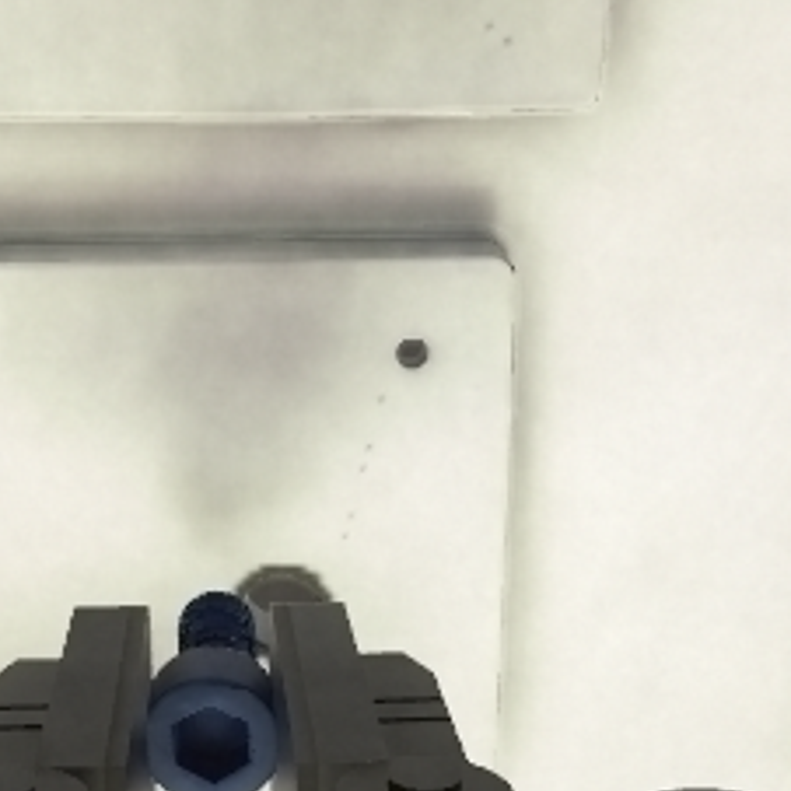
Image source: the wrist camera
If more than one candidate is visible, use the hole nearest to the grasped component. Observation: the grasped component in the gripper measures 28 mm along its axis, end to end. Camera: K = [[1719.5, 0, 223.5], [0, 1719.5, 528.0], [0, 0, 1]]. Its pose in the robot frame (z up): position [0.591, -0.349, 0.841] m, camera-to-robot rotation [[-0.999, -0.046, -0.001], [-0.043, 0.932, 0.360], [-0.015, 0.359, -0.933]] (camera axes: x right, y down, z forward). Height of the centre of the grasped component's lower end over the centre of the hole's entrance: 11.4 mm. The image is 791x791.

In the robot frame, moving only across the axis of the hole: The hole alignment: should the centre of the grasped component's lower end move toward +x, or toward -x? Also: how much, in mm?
-x, 7 mm
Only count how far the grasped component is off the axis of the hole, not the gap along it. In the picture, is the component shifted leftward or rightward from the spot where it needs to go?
It's shifted leftward.
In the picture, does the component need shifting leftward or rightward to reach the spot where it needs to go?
It needs shifting rightward.
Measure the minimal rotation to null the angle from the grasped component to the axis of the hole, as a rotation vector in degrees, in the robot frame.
[-3, 0, 0]
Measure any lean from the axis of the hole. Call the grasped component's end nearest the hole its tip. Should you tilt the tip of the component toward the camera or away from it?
toward
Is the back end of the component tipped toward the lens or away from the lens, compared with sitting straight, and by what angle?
Toward the lens, 3°
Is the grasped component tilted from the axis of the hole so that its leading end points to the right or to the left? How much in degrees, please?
0 degrees
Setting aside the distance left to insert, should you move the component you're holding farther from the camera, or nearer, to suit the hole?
Farther
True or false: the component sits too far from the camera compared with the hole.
False
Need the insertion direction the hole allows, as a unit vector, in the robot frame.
[0.00, 0.00, -1.00]
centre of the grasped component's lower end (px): (216, 624)
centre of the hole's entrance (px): (283, 614)
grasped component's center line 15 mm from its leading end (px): (214, 683)
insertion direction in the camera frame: [0.02, -0.36, 0.93]
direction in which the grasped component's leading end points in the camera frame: [0.01, -0.32, 0.95]
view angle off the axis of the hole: 24 degrees
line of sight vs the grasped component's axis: 22 degrees
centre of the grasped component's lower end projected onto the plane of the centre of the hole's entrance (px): (218, 581)
